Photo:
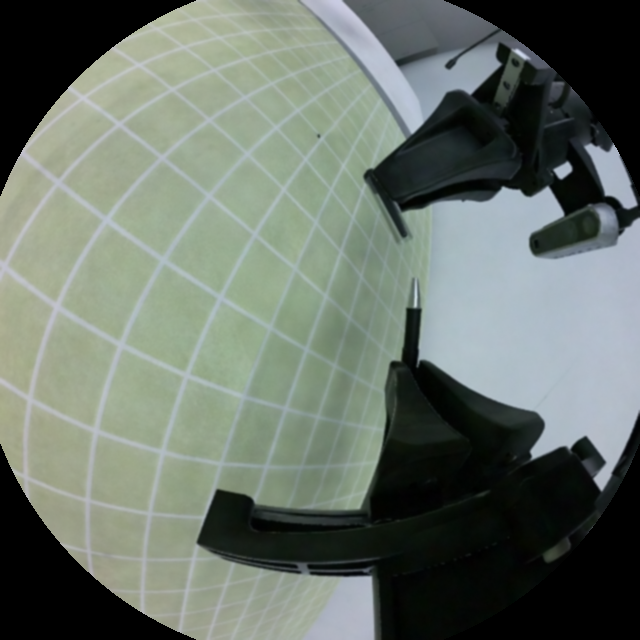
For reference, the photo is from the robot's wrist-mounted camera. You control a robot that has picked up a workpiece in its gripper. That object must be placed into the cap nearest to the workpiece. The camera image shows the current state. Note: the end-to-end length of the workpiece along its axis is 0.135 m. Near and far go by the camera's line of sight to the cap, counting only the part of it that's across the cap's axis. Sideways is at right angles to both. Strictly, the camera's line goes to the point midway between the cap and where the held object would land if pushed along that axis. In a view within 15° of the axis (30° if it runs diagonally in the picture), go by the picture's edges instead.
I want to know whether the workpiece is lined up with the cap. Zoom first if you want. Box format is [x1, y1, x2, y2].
[360, 220, 490, 350]
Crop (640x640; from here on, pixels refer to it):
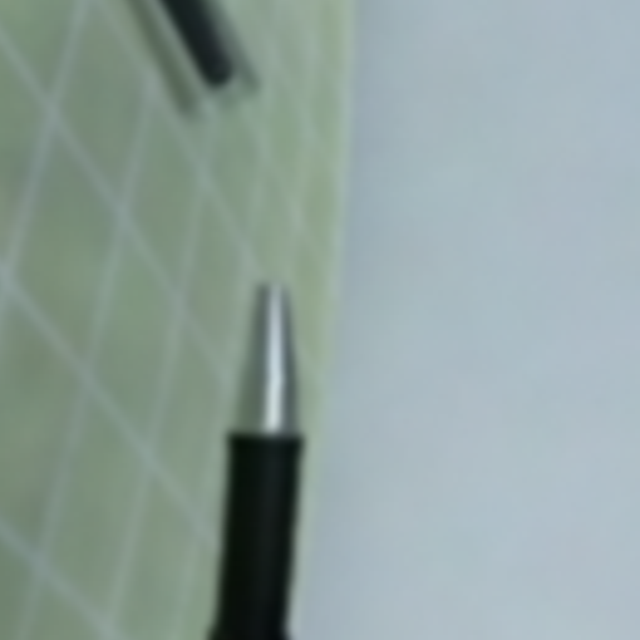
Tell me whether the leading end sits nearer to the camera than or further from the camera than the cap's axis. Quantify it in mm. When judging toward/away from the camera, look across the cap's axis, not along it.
Unclear from this view: probably between 5.0 mm nearer and 6.0 mm further. I'd look again from closer, or from another side.
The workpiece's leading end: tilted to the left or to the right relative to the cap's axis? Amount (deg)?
right, 24.1 degrees
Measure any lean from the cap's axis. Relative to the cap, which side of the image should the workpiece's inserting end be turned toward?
Left
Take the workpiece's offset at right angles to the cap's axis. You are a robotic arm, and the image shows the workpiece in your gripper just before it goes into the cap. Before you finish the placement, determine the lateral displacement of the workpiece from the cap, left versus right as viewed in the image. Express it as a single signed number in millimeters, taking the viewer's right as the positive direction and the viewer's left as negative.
-2.8 mm
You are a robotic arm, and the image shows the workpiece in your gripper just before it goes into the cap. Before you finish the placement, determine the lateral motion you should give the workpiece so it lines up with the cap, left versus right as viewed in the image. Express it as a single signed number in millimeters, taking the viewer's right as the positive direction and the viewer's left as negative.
+2.8 mm
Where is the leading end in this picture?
(271, 283)
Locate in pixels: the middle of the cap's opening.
(222, 102)
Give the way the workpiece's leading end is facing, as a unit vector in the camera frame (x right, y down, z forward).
[0.02, -0.99, -0.14]
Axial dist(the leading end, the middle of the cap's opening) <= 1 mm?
no
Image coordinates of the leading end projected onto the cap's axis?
(296, 272)
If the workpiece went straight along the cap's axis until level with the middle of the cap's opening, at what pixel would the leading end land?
(199, 116)
